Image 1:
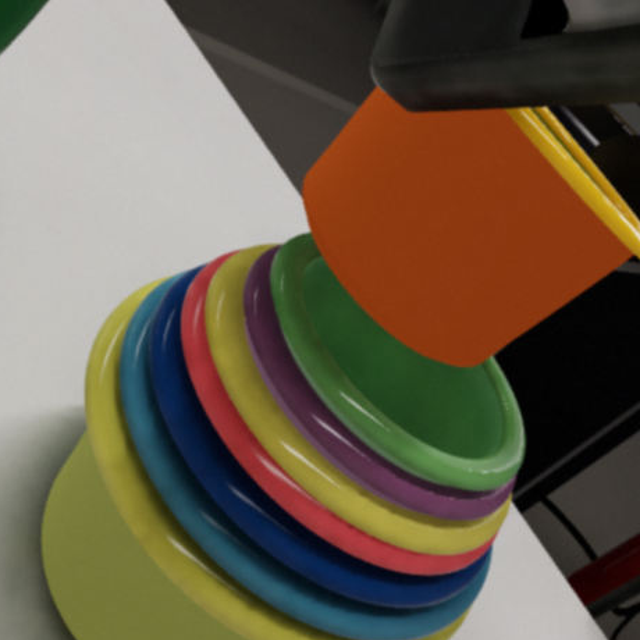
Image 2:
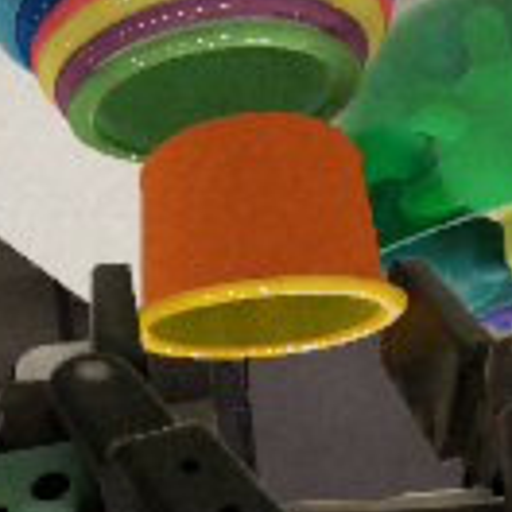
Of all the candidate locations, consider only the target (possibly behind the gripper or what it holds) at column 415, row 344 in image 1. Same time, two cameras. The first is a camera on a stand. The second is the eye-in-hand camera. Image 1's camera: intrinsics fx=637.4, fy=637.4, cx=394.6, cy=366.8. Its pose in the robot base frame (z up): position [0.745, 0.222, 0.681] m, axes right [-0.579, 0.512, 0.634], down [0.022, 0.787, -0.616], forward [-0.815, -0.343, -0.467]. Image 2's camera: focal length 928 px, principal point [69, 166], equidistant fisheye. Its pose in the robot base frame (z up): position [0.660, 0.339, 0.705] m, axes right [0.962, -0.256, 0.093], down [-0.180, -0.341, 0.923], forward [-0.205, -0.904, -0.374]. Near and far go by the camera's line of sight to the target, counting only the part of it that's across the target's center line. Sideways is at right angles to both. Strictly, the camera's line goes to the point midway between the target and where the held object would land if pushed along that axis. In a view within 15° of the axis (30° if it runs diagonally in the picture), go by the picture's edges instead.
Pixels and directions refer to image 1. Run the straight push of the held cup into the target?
No. Tilt the held cup's rear end 3.9 degrees left, pivoting on its leading end. Shift the held cup 11.1 mm right and 1.1 mm to the near side. Then slide it straight in.
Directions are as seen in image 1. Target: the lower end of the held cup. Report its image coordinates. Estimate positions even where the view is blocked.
[391, 274]
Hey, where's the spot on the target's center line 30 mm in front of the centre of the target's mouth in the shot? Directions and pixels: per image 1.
[545, 217]
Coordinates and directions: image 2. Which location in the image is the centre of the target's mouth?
[217, 110]
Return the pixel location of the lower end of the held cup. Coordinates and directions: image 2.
[248, 155]
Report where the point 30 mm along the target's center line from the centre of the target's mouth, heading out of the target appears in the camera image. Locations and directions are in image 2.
[243, 267]
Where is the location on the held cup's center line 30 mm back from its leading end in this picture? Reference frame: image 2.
[263, 307]
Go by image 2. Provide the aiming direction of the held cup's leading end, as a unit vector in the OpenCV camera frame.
[-0.02, -0.91, 0.40]
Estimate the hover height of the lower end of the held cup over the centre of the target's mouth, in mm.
5.8 mm
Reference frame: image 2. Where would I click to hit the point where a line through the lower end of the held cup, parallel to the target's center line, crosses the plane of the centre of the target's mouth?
[243, 127]
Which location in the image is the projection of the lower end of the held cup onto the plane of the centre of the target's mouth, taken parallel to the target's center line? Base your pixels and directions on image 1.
[370, 297]
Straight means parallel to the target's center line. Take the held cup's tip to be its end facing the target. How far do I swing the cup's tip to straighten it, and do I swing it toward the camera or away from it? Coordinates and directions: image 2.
2.6°, toward the camera
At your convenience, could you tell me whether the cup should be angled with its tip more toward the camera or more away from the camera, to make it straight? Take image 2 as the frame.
Toward
